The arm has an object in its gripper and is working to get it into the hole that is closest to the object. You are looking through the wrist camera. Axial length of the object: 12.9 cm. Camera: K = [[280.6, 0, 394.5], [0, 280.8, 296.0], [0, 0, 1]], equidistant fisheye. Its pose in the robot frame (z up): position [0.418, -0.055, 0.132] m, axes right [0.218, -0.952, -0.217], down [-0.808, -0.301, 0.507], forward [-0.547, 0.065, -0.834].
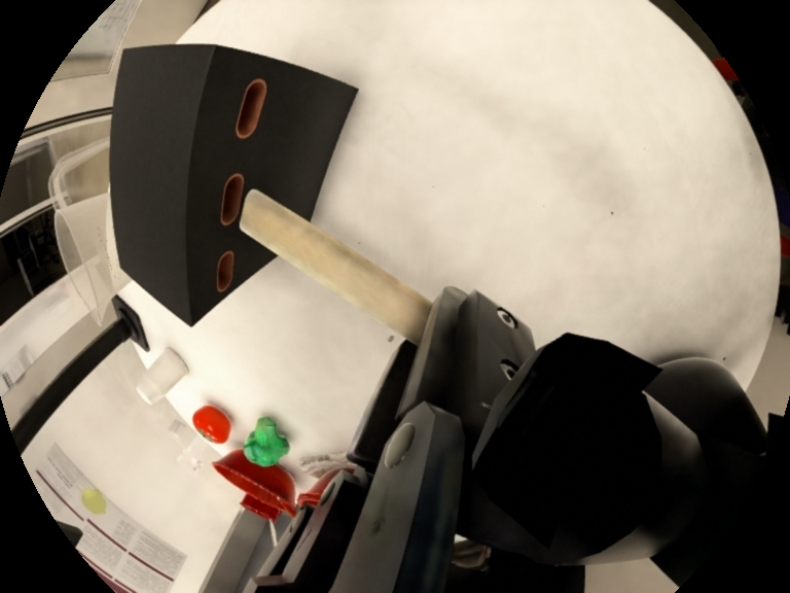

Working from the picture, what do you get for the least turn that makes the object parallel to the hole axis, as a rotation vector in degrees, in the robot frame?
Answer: [3, -1, 5]
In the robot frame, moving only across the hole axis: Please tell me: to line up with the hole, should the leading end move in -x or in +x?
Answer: -x
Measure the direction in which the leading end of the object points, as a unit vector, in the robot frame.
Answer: [0.28, 0.96, -0.05]
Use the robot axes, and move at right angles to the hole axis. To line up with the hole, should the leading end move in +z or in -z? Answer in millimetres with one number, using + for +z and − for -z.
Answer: -3.4
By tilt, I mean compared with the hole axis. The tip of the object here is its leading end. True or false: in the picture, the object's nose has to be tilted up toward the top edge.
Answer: False
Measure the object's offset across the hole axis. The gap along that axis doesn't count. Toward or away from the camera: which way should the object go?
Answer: Away from the camera
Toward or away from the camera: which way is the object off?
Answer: Toward the camera
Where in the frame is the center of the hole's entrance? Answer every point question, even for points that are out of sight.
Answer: x=232, y=199
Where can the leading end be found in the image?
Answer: x=246, y=208
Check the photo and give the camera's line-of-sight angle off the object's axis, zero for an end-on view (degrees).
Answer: 57.5°
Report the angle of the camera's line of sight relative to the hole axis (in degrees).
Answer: 54.0°
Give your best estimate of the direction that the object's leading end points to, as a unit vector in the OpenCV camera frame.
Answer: [-0.84, -0.54, -0.05]
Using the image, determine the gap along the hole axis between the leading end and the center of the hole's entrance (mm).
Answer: 8.7 mm
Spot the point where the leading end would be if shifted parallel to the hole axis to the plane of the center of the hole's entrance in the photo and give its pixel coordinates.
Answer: x=225, y=198
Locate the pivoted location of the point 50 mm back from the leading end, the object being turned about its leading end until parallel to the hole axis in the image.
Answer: x=410, y=291
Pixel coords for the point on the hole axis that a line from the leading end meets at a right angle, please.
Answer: x=253, y=210
